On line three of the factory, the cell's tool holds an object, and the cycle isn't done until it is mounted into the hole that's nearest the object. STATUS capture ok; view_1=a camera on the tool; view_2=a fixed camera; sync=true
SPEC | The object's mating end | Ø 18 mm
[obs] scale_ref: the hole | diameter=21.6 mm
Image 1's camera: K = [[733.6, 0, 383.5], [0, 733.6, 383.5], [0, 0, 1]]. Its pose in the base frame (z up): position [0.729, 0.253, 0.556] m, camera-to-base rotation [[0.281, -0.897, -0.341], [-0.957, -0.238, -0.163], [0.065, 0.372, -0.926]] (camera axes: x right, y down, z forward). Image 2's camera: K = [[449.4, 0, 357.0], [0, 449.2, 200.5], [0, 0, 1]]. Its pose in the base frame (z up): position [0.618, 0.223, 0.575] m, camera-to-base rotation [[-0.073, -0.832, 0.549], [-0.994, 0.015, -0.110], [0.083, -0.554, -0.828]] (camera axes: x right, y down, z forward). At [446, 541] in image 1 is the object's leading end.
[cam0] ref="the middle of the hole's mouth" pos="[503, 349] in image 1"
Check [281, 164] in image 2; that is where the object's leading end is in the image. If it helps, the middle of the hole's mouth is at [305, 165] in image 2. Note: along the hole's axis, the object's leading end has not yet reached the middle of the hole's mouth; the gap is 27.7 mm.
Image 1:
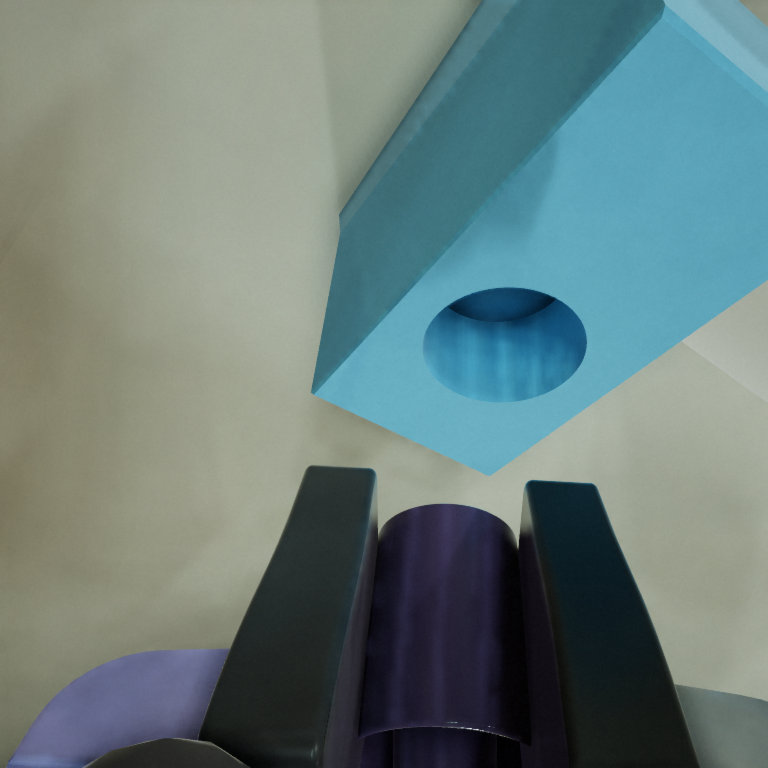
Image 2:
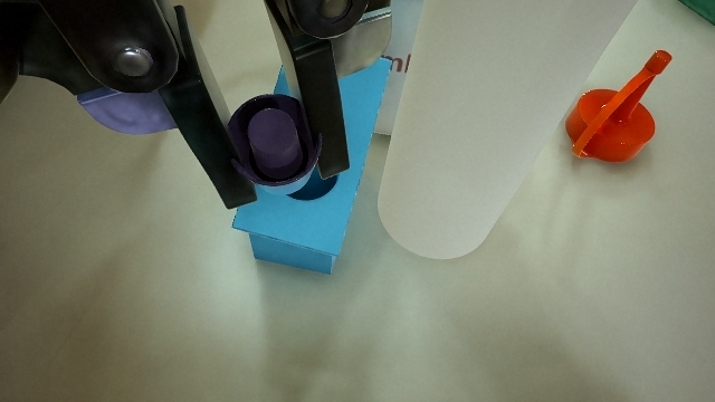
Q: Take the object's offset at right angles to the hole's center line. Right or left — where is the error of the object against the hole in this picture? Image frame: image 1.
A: Left
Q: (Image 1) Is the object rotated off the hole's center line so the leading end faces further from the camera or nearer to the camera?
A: further
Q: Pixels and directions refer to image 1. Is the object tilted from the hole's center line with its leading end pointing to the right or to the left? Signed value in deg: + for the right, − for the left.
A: -0.4
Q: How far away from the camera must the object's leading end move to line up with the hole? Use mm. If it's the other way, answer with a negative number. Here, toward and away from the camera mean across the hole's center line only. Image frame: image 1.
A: -2.3
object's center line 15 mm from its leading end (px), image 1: [445, 674]
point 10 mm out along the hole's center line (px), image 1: [506, 406]
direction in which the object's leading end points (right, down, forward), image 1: [0.07, -0.72, 0.69]
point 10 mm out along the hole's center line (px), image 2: [305, 159]
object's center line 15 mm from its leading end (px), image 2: [277, 148]
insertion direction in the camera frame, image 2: [-0.11, 0.11, 0.99]
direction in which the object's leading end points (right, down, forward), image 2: [-0.10, 0.14, 0.98]
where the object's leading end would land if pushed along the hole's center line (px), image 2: [286, 181]
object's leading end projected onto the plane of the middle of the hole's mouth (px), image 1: [449, 362]
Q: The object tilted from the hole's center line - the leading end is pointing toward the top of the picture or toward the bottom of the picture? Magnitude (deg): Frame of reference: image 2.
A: 1.6 degrees down
